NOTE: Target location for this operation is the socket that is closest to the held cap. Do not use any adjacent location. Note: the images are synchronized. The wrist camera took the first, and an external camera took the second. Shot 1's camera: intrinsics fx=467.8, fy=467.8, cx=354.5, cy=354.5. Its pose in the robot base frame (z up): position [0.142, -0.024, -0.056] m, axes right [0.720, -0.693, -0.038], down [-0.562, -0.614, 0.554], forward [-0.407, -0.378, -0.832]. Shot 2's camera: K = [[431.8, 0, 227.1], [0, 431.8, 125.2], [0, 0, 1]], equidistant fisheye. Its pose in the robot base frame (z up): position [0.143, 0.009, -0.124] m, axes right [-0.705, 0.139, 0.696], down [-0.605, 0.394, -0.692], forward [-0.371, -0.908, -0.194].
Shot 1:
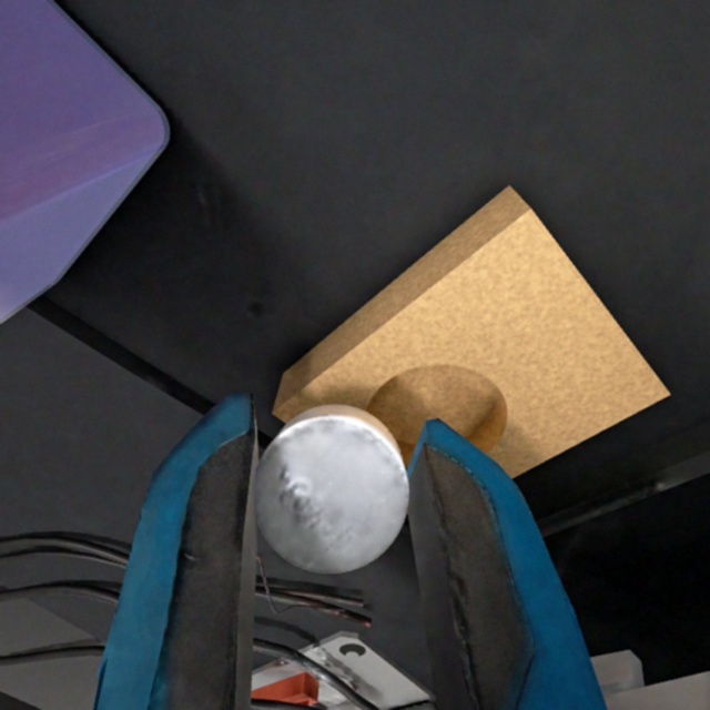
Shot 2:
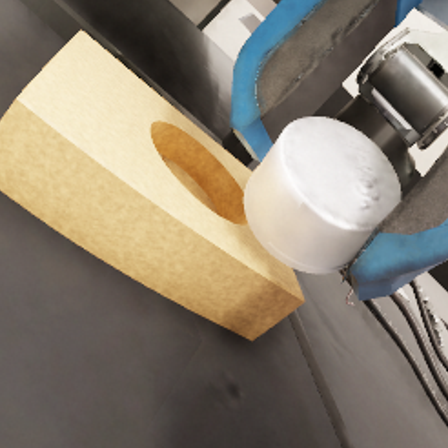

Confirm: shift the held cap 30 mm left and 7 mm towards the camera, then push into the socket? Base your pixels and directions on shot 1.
No. That move goes the wrong way. Swing the held cap's back end 3 degrees left and 35 degrees away from the camera, pivoting on its leading end. Shift the held cap 30 mm right and 7 mm towards the camera. Then push it straight in.
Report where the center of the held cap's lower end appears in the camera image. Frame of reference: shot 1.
(334, 473)
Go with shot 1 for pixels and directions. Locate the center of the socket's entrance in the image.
(435, 422)
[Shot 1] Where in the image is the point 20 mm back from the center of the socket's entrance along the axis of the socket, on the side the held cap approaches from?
(442, 471)
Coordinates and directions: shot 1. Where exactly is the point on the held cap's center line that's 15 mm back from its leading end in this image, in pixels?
(331, 486)
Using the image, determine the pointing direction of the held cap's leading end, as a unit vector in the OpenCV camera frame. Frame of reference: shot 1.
[0.01, 0.03, 1.00]
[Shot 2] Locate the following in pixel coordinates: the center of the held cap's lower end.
(305, 213)
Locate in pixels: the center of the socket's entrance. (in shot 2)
(203, 171)
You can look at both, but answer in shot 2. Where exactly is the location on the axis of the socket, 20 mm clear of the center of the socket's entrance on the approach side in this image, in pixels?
(248, 126)
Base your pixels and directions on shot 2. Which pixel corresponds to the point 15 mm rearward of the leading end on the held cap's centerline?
(330, 186)
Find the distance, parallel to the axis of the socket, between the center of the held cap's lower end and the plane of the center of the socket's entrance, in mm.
14 mm
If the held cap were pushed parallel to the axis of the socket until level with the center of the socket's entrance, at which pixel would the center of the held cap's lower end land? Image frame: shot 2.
(272, 243)
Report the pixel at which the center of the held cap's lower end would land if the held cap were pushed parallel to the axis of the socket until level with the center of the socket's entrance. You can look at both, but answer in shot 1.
(337, 439)
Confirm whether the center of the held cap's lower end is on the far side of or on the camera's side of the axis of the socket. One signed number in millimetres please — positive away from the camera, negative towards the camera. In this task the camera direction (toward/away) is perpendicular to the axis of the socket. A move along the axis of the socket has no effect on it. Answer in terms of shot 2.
2
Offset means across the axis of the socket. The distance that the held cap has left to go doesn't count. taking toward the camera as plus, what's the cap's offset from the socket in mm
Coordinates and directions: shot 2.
-2 mm
